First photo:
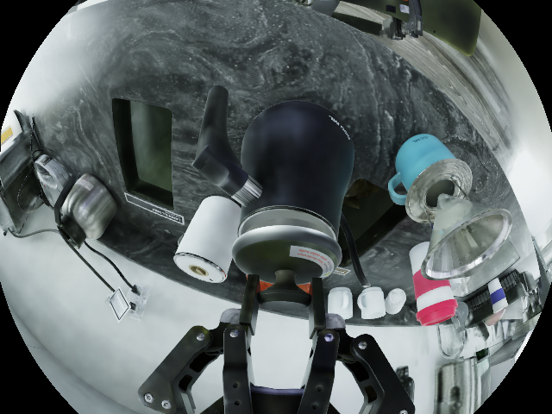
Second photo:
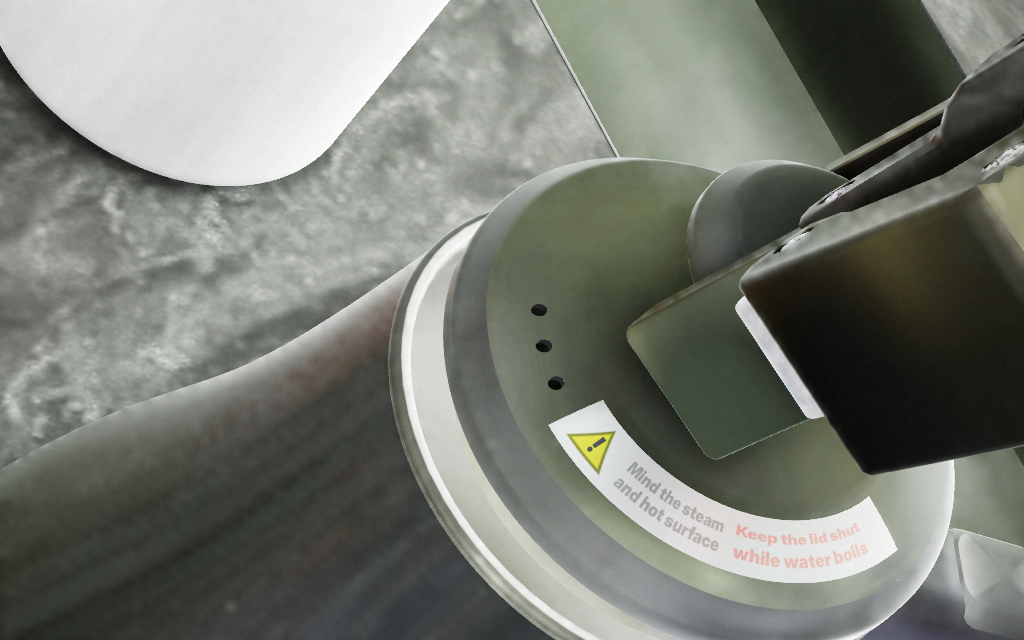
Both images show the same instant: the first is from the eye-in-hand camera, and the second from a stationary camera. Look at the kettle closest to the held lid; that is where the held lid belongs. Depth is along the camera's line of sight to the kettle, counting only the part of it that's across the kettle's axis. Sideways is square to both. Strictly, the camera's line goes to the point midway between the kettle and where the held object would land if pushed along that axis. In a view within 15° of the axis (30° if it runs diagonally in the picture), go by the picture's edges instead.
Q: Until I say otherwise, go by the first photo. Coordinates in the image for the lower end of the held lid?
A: (287, 245)
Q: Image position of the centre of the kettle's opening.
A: (286, 244)
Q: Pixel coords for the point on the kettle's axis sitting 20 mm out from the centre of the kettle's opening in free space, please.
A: (283, 265)
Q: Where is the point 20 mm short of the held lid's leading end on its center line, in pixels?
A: (286, 269)
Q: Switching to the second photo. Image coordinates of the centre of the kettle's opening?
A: (636, 431)
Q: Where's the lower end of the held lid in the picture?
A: (666, 438)
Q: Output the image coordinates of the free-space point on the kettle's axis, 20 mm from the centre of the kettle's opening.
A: (712, 362)
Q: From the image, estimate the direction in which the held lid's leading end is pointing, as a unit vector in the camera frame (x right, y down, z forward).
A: [-0.42, 0.54, 0.73]
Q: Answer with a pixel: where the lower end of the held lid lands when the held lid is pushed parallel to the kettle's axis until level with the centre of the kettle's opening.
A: (651, 452)
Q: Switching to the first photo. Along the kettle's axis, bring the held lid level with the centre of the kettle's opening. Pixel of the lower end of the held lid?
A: (287, 241)
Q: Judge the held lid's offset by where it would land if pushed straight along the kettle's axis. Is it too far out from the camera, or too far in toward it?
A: Too far in toward the camera, 3.7 mm.
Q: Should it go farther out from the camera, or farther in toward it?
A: Farther out from the camera, 3.7 mm.
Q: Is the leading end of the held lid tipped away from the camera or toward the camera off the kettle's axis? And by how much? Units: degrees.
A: 3.5° toward
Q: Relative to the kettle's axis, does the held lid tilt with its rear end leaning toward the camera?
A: no
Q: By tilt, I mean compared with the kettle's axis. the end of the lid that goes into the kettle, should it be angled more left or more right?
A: right
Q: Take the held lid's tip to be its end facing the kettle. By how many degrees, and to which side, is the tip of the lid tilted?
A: 4.2° to the left
